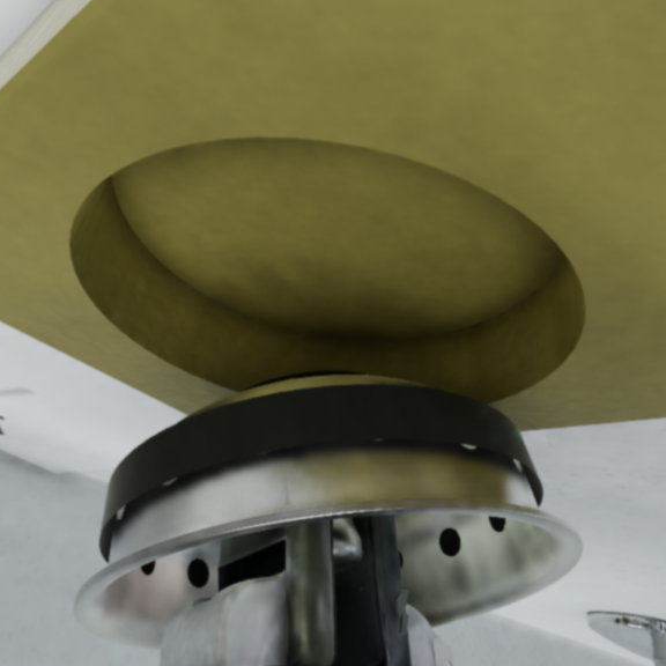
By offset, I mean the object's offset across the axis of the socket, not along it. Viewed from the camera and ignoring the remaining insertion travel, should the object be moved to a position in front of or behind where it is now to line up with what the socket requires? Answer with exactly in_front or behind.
in_front

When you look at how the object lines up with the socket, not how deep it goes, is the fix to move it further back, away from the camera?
No

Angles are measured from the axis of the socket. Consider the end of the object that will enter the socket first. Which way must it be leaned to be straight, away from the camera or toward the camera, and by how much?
Toward the camera, 9°

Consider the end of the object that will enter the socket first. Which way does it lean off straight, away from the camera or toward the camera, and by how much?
Away from the camera, 9°

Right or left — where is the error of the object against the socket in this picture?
Right

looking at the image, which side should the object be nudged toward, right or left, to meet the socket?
left

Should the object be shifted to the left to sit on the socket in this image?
Yes

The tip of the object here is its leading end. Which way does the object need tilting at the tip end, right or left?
Right

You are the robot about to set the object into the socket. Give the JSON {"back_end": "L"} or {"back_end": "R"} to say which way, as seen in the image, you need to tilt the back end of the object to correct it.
{"back_end": "L"}

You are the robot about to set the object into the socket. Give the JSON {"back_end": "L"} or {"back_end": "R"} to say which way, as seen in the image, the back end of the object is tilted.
{"back_end": "R"}
